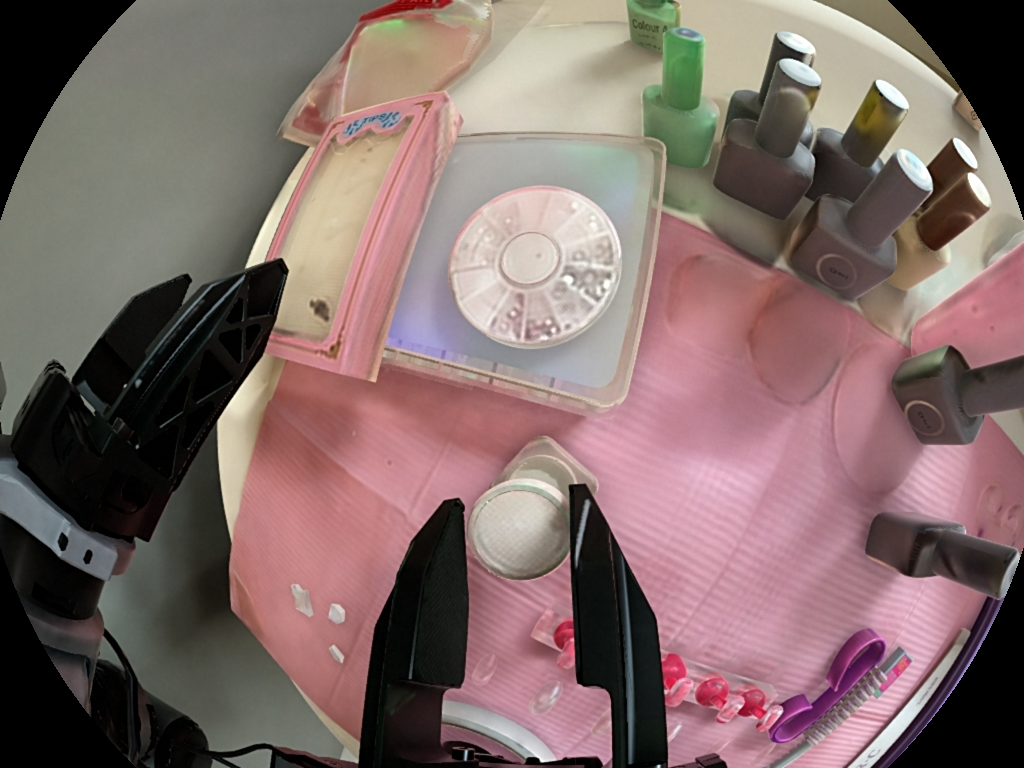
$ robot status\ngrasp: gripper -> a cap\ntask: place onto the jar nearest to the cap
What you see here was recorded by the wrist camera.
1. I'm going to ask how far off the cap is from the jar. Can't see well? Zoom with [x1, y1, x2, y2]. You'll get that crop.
[450, 440, 640, 630]
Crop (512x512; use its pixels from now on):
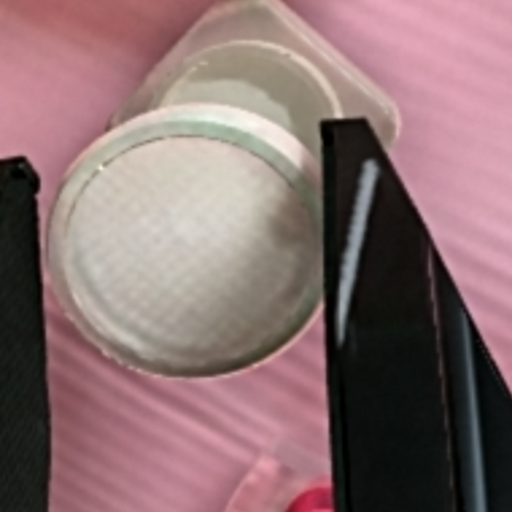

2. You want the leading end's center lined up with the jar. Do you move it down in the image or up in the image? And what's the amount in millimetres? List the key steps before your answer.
Leading end at (197,237), jar at (237,140)
Gap along the axis ≈ 19.0 mm
Pushed straight on, it lands at (234,201)
Its miss has a component of 61.3 px down in the image
Scale that way ≈ 7.67 px/mm
Offset = 61.3 / 7.67 = 8.0 mm
Answer: Up, 8.0 mm

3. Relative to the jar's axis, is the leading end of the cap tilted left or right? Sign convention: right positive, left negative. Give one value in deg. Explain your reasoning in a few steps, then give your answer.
Leading end at (197,237)
10 mm back along its center line: (180,265)
If it were straight, that would be at (171,260)
The difference has a component of 8.8 px right
At about 9.76 px/mm, that's 8.8 / 9.76 = 0.9 mm
Its tail end leans asin(0.9 / 10) = 5° that way, so its leading end points left
Answer: -5

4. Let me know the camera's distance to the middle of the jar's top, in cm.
12.7 cm

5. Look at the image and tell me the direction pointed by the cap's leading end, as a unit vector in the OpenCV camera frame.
[0.19, 0.09, 0.98]
